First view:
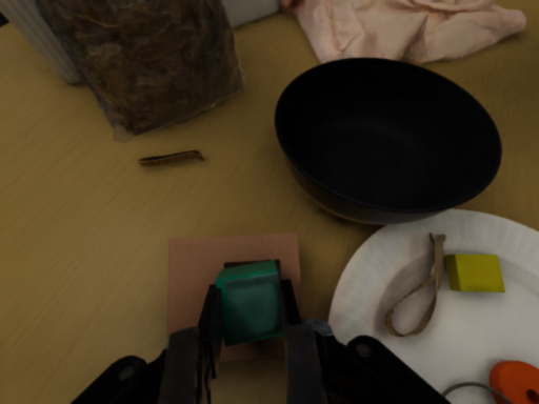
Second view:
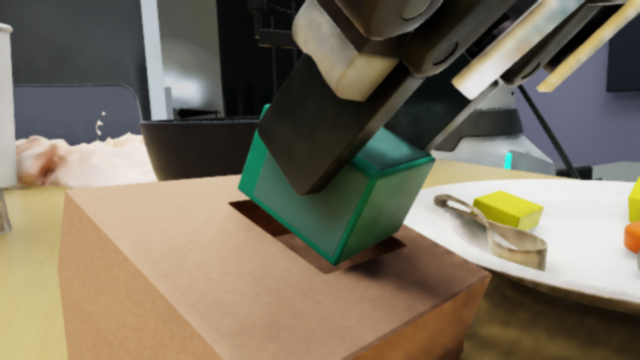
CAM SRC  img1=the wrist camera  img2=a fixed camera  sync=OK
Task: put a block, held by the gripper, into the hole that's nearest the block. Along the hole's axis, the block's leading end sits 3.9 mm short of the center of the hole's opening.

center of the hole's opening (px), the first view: [253, 291]
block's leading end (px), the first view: [252, 291]
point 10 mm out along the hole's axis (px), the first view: [253, 294]
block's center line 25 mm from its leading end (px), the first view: [251, 307]
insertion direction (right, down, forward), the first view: [-0.06, 0.19, 0.98]
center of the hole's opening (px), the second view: [319, 224]
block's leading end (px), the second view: [320, 211]
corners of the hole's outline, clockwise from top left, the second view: [226, 202], [315, 190], [408, 245], [325, 275]
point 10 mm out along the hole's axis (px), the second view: [329, 192]
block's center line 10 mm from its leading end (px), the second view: [333, 181]
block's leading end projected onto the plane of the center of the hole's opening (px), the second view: [317, 224]
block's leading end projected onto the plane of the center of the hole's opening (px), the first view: [252, 290]
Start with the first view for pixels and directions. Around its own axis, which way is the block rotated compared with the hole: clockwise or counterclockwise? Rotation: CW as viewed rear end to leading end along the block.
counterclockwise
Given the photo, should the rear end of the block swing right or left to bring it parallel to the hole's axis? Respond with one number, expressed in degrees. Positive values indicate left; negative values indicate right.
-1
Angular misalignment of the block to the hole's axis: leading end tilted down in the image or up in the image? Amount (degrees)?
up, 9 deg
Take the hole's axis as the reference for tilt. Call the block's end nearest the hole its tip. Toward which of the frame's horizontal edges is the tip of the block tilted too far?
Toward the top edge
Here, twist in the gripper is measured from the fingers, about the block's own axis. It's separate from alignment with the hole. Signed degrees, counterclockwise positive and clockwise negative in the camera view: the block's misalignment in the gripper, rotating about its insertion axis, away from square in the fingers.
5°
